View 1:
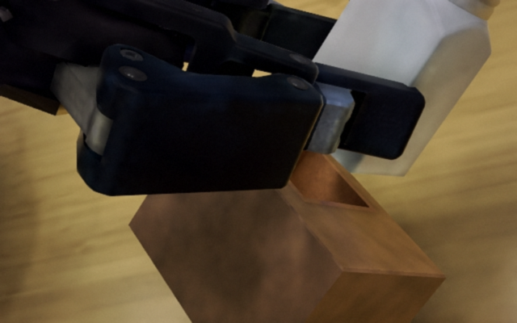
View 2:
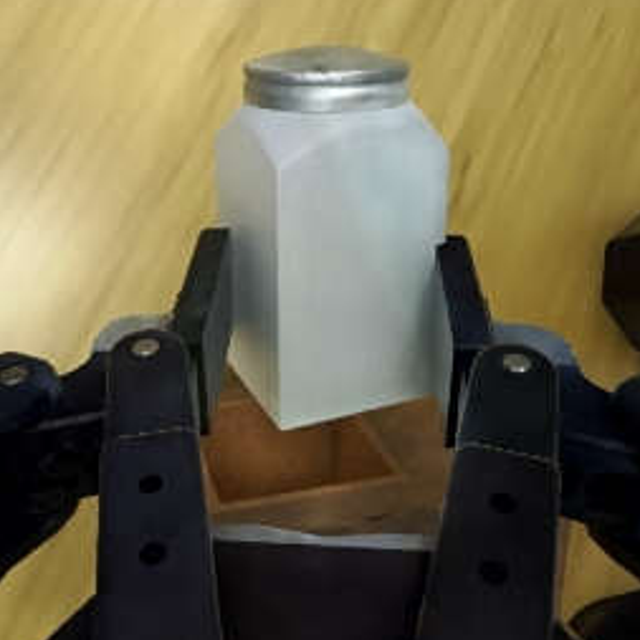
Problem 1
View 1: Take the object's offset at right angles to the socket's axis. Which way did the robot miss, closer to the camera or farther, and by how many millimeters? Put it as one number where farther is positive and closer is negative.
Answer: -7 mm
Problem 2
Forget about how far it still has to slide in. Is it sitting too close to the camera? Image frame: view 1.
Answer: Yes
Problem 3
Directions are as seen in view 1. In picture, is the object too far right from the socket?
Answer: Yes
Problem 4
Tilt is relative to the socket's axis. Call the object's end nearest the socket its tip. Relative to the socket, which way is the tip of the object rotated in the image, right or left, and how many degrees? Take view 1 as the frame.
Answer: Right, 2 degrees
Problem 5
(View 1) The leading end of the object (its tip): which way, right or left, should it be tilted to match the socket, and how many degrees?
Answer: Left, 2°
